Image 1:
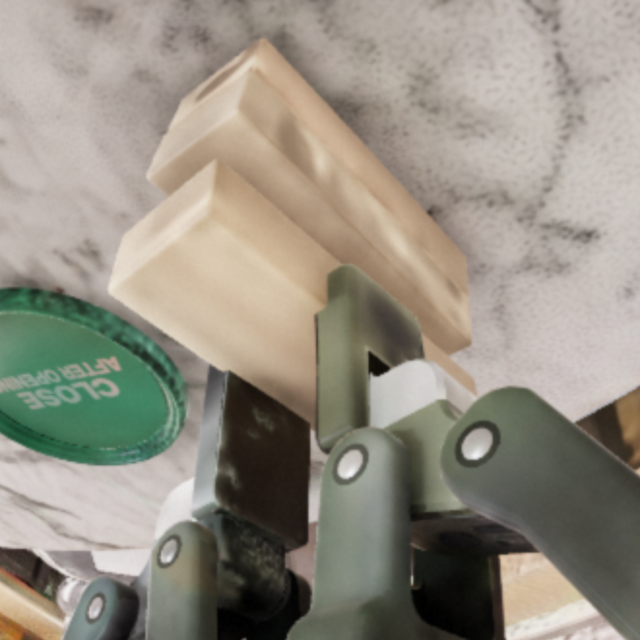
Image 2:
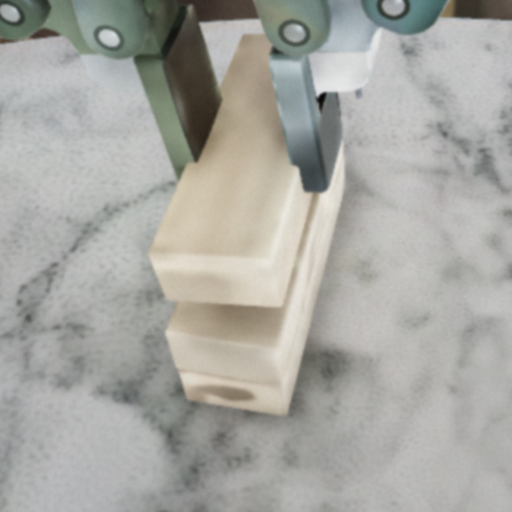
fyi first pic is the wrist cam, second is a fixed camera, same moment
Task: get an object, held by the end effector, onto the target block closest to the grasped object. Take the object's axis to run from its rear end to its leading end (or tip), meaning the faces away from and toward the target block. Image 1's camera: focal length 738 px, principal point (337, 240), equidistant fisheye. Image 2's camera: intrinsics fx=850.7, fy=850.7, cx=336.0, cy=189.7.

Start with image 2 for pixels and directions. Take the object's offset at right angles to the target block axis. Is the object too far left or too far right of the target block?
right

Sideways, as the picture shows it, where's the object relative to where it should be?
Too far right

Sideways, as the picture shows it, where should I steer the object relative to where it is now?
Further left

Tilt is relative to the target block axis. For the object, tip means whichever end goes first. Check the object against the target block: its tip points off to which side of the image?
Right

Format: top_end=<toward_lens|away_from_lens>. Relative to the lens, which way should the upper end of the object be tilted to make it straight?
top_end=toward_lens

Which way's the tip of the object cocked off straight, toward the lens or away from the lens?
Toward
